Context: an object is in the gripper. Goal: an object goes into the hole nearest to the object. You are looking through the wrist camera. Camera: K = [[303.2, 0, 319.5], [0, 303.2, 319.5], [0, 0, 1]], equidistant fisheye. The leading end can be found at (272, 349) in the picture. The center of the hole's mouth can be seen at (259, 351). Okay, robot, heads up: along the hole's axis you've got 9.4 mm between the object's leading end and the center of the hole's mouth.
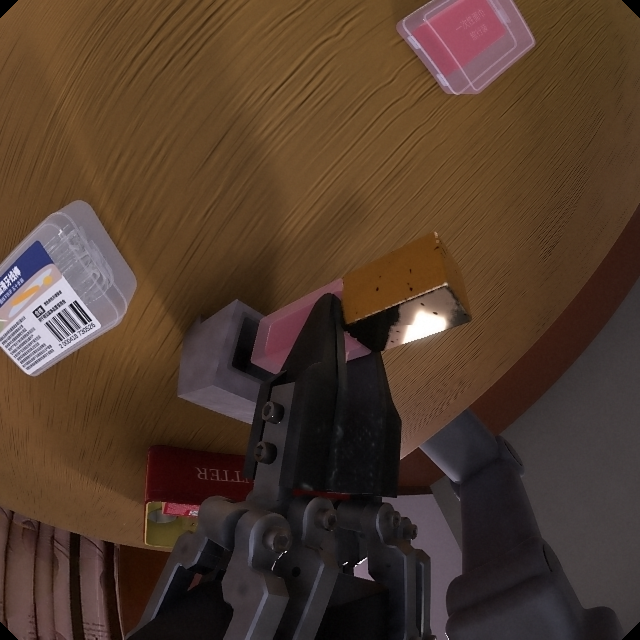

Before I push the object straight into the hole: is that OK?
Yes. It's lined up and straight, so guide it straight in.
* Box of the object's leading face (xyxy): [248, 318, 292, 380]
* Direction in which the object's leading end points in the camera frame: [-0.73, 0.32, 0.61]
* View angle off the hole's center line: 39°
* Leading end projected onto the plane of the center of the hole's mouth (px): (259, 354)
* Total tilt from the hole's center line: 1°
